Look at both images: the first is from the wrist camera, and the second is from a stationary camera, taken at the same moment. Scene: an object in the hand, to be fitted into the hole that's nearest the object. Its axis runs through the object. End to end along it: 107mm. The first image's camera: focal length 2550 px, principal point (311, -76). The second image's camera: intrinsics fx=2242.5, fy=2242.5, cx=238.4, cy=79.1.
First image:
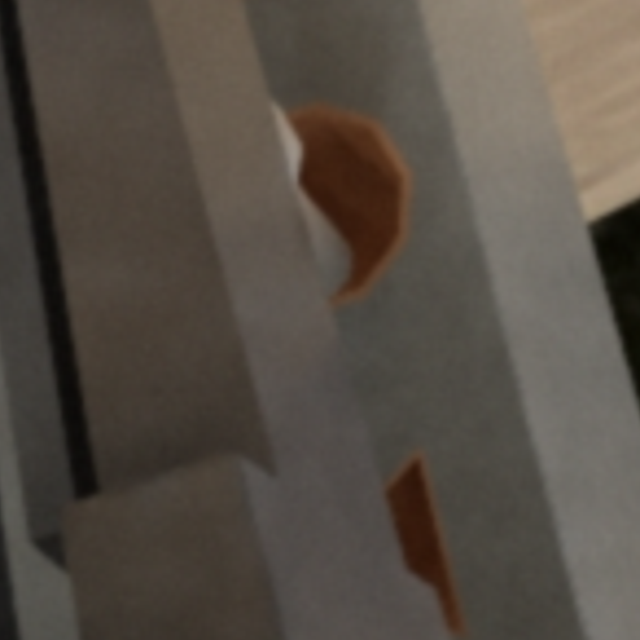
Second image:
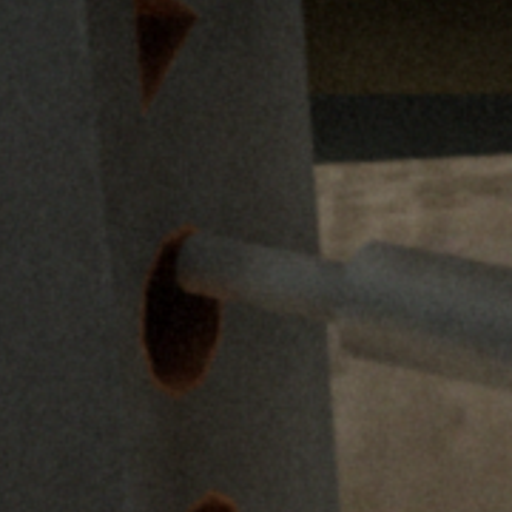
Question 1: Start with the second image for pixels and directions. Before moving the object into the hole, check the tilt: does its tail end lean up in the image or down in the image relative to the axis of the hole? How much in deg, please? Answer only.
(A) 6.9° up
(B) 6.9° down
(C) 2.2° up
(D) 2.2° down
B
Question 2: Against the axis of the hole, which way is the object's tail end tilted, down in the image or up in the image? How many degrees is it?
Down, 6.9°
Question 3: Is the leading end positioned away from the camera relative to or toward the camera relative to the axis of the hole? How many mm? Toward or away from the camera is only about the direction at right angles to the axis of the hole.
Toward, 1 mm
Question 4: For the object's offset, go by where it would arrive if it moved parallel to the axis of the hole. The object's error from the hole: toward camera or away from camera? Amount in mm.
Toward camera, 1 mm.
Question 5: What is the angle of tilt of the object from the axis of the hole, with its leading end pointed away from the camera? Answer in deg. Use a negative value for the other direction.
-1.3
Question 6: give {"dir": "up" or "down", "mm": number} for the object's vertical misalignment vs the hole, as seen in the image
{"dir": "up", "mm": 4}
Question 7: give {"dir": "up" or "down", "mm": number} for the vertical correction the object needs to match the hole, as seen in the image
{"dir": "down", "mm": 4}
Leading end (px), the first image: (317, 265)
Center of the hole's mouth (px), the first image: (309, 208)
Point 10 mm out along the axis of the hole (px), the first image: (255, 163)
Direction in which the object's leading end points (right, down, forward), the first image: [0.34, 0.48, 0.81]
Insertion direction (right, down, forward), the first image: [0.33, 0.37, 0.87]
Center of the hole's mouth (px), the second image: (183, 311)
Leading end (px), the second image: (190, 261)
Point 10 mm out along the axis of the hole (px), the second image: (294, 320)
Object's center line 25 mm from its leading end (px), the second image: (480, 324)
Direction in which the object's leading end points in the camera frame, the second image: [-0.88, -0.15, 0.46]
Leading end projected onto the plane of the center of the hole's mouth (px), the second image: (179, 260)
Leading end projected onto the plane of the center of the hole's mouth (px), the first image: (323, 269)
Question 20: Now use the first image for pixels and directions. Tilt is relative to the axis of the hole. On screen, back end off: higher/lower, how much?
Higher, 7.0°
